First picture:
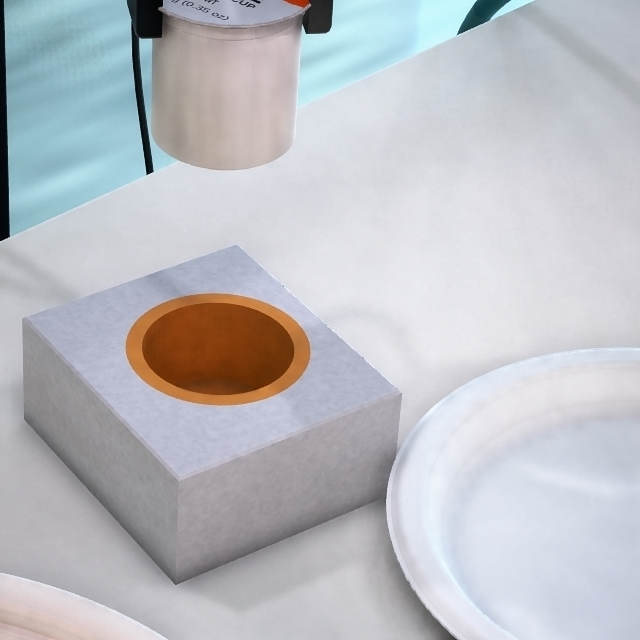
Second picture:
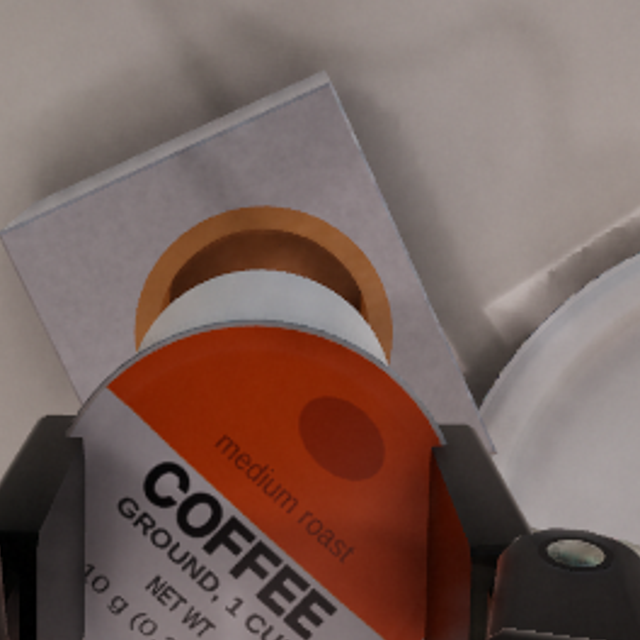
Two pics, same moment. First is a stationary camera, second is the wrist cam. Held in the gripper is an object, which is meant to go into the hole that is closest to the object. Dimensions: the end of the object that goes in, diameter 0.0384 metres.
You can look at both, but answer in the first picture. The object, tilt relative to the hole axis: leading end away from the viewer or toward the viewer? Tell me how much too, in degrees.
1° toward
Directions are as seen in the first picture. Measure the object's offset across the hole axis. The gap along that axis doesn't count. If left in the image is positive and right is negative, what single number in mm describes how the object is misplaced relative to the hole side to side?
+1 mm
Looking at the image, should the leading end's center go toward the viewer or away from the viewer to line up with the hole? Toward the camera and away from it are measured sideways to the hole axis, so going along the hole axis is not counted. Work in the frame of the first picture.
Toward
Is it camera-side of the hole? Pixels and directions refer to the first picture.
No.
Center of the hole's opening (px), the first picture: (218, 347)
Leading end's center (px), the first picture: (223, 134)
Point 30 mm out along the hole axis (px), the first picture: (221, 259)
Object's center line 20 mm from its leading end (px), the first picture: (225, 68)
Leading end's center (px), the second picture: (260, 398)
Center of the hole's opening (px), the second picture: (263, 334)
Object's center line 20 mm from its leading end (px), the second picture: (258, 447)
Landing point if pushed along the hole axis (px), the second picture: (265, 292)
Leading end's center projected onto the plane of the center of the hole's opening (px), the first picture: (215, 329)
